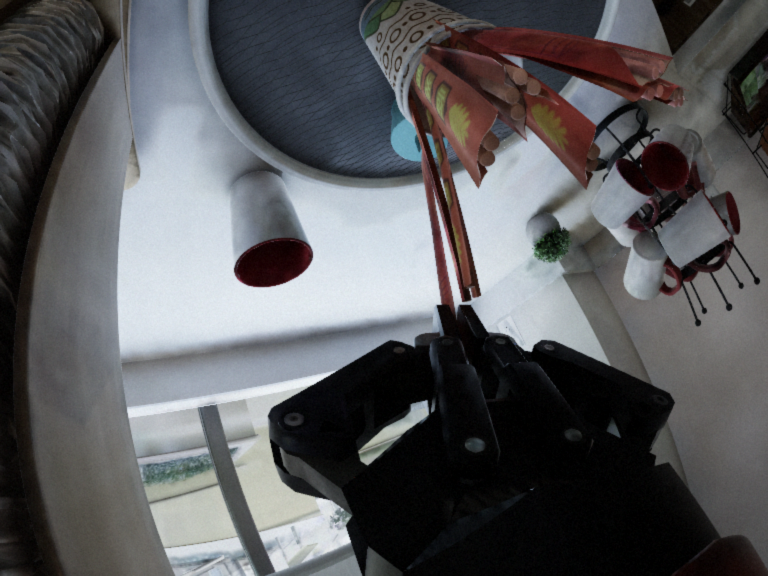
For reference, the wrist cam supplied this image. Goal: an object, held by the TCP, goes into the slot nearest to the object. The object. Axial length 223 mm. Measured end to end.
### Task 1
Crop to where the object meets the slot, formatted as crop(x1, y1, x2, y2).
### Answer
crop(330, 120, 500, 290)
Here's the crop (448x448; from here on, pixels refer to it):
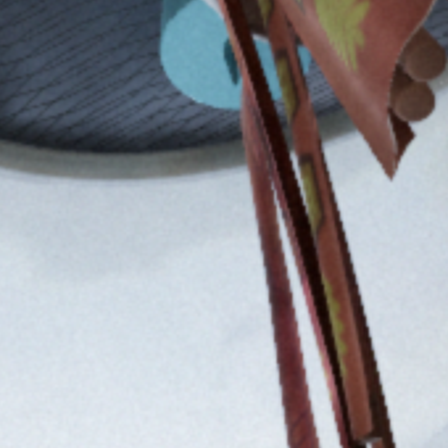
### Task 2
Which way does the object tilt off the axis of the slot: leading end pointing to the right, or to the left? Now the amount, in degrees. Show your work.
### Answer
Leading end at [241, 98]
50 mm back along its center line: [254, 164]
If it were straight, that would be at [245, 193]
The difference has a component of 10.1 px to the right
At about 3.12 px/mm, that's 10.1 / 3.12 = 3.2 mm
Its rear end leans asin(3.2 / 50) = 4° that way, so its leading end points to the left
=> 4° left
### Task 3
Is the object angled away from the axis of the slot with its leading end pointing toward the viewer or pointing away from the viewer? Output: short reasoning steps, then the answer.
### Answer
Leading end at [241, 98]
50 mm back along its center line: [254, 164]
If it were straight, that would be at [245, 193]
The difference has a component of 25.5 px toward the viewer
At about 2.24 px/mm, that's 25.5 / 2.24 = 11.4 mm
Its rear end leans asin(11.4 / 50) = 13° that way, so its leading end points away from the viewer
=> away
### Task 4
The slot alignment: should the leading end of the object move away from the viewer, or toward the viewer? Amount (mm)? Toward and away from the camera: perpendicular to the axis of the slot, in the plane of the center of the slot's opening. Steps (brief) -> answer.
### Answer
Leading end at [241, 98], slot at [235, 52]
Gap along the axis ≈ 7.2 mm
Pushed straight in, it lands at [241, 86]
Its miss has a component of 33.7 px away from the viewer
Scale that way ≈ 2.17 px/mm
Offset = 33.7 / 2.17 = 15.5 mm
=> 15.5 mm toward
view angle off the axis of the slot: 36°
